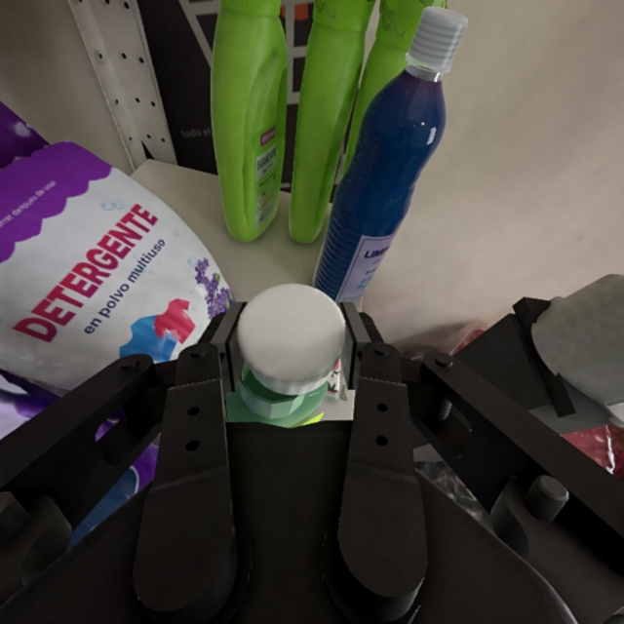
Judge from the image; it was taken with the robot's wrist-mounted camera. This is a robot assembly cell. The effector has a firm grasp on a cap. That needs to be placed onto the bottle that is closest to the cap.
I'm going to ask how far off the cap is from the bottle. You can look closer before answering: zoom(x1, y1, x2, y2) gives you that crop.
zoom(220, 270, 430, 480)
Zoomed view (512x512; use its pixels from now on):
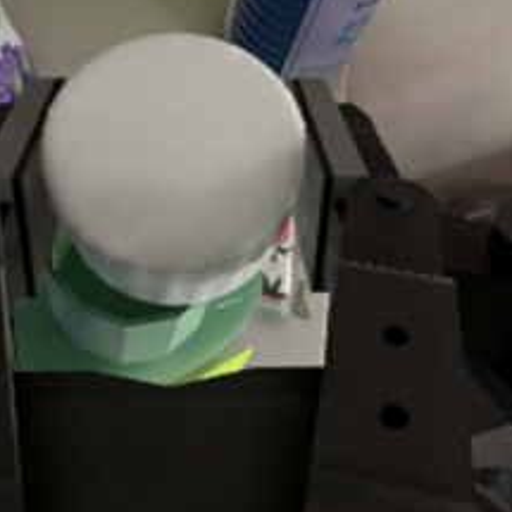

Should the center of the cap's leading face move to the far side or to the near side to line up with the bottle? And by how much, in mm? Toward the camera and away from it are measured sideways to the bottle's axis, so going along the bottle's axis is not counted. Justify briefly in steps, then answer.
Lower end at (177, 199), bottle at (136, 232)
Gap along the axis ≈ 6.2 mm
Pushed straight on, it lands at (174, 212)
Its miss has a component of 25.6 px to the far side
Scale that way ≈ 4.56 px/mm
Offset = 25.6 / 4.56 = 5.6 mm
So: 5.6 mm to the near side

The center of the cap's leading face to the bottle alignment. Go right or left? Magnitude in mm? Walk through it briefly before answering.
Lower end at (177, 199), bottle at (136, 232)
Gap along the axis ≈ 6.2 mm
Pushed straight on, it lands at (174, 212)
Its miss has a component of 34.3 px right
Scale that way ≈ 4.91 px/mm
Offset = 34.3 / 4.91 = 7.0 mm
So: 7.0 mm left

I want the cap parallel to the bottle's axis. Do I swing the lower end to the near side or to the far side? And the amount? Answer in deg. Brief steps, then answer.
Lower end at (177, 199)
30 mm back along its center line: (177, 149)
If it were straight, that would be at (195, 119)
The difference has a component of 30.3 px to the near side
At about 5.29 px/mm, that's 30.3 / 5.29 = 5.7 mm
Its top leans asin(5.7 / 30) = 11° that way, so its lower end points to the far side
So: 11° to the near side

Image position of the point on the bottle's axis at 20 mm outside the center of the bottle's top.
(141, 187)

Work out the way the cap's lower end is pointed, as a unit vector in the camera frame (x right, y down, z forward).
[-0.06, 0.40, 0.92]
